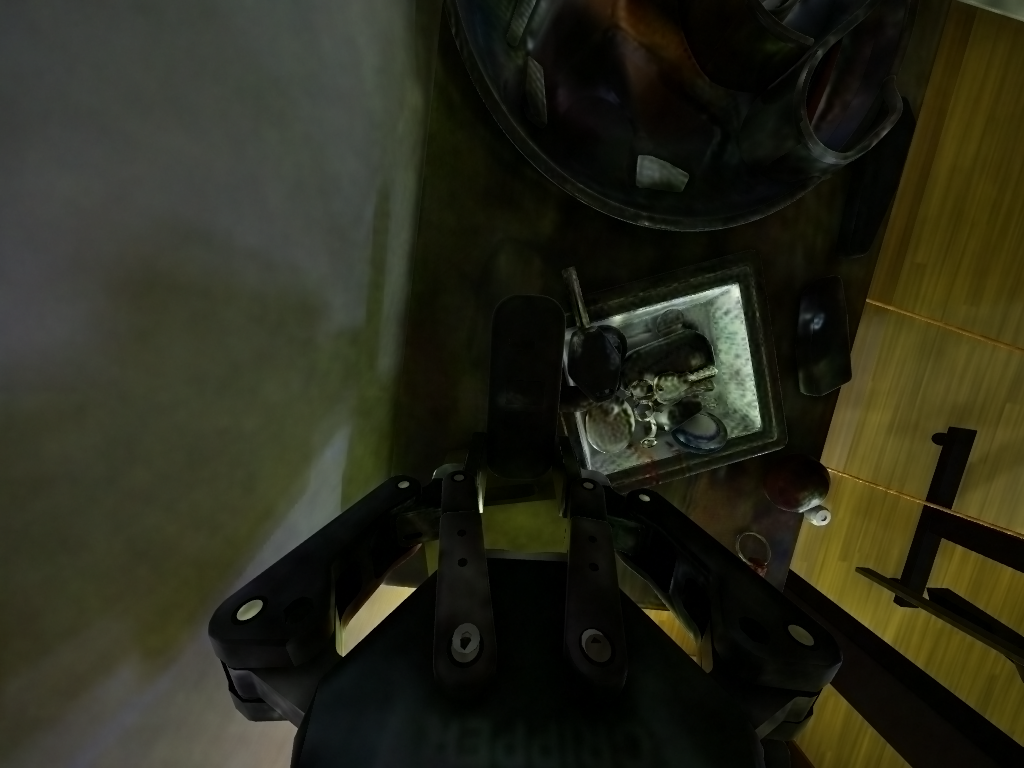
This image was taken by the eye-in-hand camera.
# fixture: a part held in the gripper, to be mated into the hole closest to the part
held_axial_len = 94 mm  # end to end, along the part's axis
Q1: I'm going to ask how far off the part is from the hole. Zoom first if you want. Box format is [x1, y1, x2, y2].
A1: [340, 230, 680, 570]
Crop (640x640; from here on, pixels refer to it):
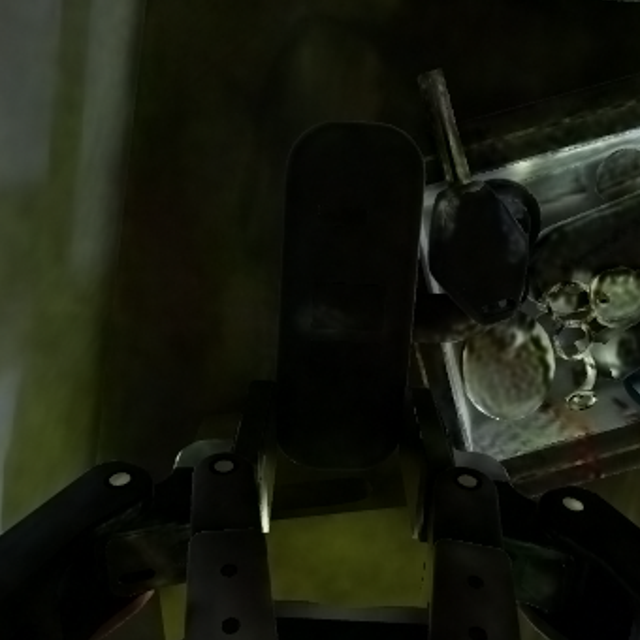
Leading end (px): [335, 467]
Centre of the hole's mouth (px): [305, 494]
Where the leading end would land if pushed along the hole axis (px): [337, 492]
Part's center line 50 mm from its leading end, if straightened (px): [319, 291]

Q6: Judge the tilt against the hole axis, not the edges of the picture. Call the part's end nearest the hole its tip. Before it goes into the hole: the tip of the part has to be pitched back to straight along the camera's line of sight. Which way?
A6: Toward the lens

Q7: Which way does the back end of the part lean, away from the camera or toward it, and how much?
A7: Toward the camera, 2 degrees.
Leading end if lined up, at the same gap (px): [302, 469]
